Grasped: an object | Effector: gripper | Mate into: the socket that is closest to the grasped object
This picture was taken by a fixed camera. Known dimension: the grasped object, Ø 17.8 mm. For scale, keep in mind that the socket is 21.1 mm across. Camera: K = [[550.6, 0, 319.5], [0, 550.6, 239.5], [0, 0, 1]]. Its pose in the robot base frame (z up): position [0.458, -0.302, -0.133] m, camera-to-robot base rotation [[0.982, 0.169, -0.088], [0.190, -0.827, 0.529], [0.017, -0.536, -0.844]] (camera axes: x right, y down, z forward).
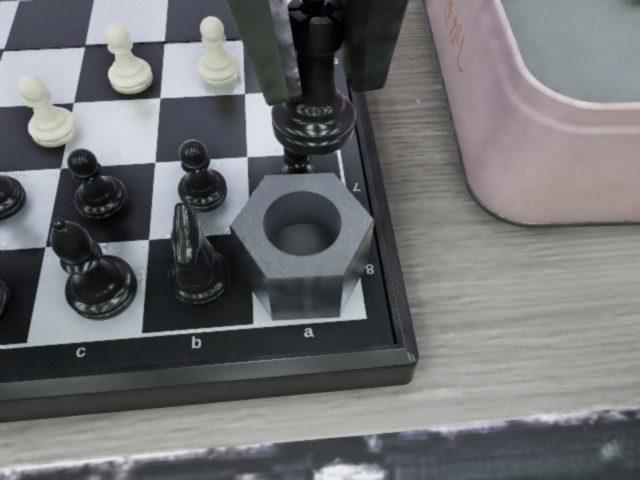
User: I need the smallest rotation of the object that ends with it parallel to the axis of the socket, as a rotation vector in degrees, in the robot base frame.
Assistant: [9, 0, 0]

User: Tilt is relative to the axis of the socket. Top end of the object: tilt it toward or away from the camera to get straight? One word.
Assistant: toward

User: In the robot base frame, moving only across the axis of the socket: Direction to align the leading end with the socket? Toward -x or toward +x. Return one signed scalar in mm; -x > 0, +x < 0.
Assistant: 2

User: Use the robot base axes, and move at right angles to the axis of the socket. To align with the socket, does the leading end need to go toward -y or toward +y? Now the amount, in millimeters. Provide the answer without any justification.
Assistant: -y, 1 mm

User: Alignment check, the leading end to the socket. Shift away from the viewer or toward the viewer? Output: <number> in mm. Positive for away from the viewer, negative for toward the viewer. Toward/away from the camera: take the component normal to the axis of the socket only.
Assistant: 0

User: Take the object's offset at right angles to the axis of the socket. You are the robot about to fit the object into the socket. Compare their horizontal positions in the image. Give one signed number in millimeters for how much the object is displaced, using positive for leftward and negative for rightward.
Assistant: -3 mm

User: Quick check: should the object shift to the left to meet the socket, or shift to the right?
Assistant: It should shift to the left.

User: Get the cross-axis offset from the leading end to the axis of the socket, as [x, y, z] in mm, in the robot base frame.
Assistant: [-2.5, -0.9, 0.0]

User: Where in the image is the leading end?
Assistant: (312, 131)

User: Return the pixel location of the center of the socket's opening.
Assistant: (302, 222)

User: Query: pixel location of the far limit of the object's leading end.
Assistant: (312, 107)

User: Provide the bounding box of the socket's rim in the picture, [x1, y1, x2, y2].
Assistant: [263, 190, 341, 256]

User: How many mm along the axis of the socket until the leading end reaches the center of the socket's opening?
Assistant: 34 mm

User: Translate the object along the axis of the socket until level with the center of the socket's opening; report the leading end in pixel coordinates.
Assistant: (312, 220)
